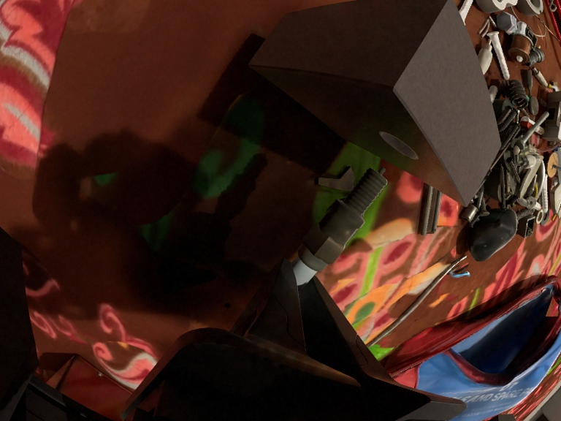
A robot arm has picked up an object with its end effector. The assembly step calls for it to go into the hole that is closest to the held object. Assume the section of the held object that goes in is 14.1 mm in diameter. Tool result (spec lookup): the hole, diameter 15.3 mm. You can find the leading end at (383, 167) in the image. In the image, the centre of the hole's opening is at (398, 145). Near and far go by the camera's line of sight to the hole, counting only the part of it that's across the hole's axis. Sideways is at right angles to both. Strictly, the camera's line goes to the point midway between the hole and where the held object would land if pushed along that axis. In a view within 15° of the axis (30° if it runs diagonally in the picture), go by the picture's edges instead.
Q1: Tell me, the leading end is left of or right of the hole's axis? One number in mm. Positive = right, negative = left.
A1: -0.2
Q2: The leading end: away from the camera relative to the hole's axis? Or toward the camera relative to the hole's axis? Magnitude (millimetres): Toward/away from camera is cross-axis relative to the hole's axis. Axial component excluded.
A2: Away, 4.5 mm
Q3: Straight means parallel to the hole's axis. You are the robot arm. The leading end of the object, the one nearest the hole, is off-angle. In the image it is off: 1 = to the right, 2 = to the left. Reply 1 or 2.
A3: 1
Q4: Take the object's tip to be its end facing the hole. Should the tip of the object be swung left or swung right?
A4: It should be swung left.
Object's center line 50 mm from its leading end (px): (303, 268)
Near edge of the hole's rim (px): (401, 141)
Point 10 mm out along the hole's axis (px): (384, 168)
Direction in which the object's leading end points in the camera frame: [0.58, -0.78, -0.22]
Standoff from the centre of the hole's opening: 9.4 mm
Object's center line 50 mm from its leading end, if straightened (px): (308, 272)
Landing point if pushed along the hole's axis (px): (397, 147)
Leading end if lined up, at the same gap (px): (385, 166)
